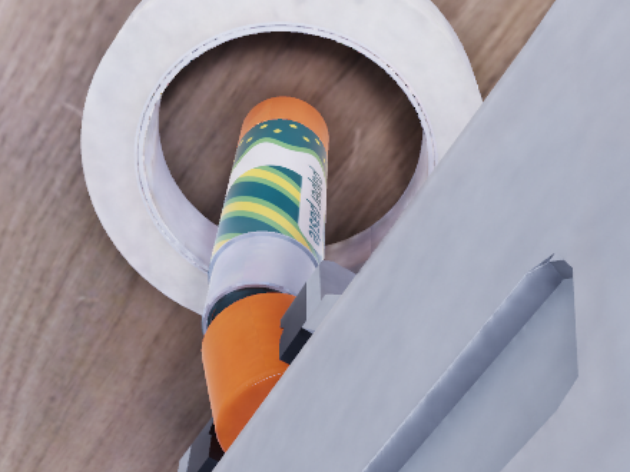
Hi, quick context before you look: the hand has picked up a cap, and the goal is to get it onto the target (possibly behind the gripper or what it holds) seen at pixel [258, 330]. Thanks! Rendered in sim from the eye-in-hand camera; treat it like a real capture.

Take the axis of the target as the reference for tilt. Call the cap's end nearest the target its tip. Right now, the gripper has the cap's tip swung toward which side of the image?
Left
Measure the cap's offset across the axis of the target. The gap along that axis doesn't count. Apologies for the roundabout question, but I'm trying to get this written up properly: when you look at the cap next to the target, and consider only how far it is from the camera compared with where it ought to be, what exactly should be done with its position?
Move it farther from the camera
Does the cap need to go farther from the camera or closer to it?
Farther from the camera, by 0.8 mm.
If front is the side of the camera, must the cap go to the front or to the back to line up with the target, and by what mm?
To the back, 0.8 mm.
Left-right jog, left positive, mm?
1.9 mm
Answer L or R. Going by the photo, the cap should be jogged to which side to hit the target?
L
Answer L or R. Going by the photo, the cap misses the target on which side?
R
